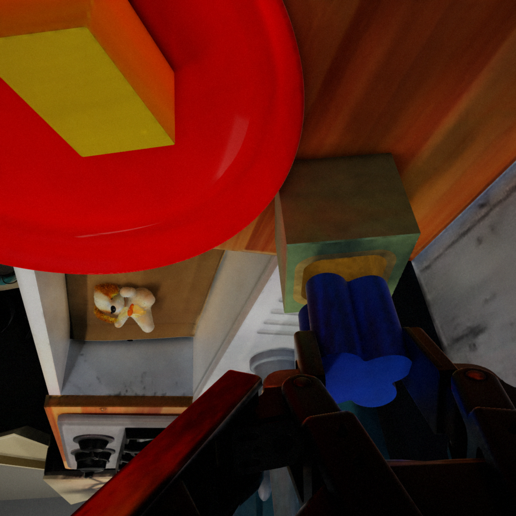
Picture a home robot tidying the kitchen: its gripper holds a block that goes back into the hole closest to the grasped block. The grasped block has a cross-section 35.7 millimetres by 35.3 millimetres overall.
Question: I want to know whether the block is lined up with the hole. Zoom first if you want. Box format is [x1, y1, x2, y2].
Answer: [210, 220, 440, 450]
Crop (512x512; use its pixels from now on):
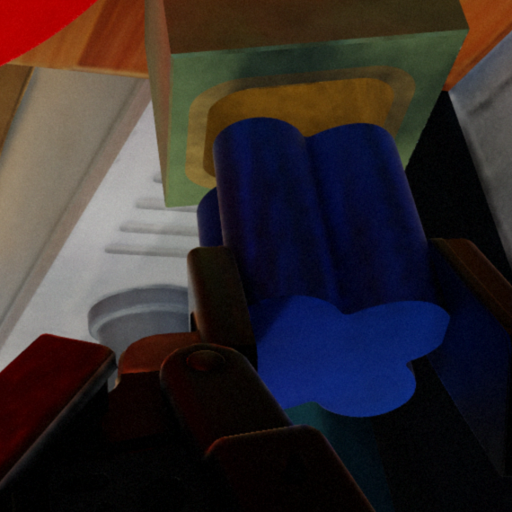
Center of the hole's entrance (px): [294, 133]
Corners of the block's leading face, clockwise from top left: [220, 112], [407, 125], [356, 245], [190, 235]
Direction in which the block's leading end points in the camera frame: [0.00, -0.67, 0.74]
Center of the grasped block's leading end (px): [293, 183]
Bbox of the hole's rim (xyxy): [200, 74, 403, 184]
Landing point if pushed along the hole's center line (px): [281, 130]
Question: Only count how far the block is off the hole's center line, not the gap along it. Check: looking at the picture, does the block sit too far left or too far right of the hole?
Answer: Too far left
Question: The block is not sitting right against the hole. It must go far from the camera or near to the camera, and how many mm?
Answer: Far from the camera, by 2.4 mm.
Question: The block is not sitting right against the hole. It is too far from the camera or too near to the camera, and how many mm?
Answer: Too near to the camera, by 2.4 mm.
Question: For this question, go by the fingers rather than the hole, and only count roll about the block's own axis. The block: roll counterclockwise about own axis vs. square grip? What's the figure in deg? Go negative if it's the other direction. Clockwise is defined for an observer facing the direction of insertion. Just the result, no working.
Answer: -8.8
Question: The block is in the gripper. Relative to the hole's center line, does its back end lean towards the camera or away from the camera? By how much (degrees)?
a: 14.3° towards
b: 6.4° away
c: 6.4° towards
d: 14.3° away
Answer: a
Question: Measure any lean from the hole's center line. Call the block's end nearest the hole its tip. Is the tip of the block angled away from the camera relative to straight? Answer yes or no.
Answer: yes
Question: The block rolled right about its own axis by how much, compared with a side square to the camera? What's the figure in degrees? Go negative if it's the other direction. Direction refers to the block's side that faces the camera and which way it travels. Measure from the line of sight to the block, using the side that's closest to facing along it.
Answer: 20.3
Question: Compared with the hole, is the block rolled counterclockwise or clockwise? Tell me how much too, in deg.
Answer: Clockwise, 8.0°
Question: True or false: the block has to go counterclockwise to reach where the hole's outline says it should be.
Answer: True.
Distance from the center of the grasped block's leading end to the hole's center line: 3.4 mm
